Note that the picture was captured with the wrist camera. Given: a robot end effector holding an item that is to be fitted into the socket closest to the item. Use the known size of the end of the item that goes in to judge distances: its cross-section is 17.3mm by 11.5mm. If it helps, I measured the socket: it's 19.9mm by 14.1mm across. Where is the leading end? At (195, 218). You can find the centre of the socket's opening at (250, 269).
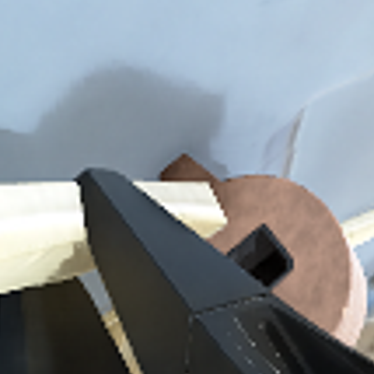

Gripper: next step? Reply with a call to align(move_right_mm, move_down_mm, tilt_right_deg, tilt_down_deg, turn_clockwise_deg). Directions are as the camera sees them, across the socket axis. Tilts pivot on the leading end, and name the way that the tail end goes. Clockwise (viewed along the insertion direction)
align(4.6, 5.8, 8, -17, -11)
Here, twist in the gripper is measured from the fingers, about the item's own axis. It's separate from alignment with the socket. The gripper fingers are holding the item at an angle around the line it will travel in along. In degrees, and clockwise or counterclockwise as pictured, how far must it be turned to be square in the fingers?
7 degrees, counterclockwise
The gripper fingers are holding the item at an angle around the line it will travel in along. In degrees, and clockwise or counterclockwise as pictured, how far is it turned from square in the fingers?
7 degrees, clockwise
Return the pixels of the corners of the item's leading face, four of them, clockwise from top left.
(159, 214), (209, 181), (232, 223), (181, 256)
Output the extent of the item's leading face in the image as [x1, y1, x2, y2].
[159, 181, 232, 256]
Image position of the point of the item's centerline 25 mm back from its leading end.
(144, 226)
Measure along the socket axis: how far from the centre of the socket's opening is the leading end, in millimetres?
Unclear from this far: roughly 24 to 45 mm. A closer look would help.
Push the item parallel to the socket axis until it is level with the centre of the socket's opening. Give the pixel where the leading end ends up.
(234, 250)
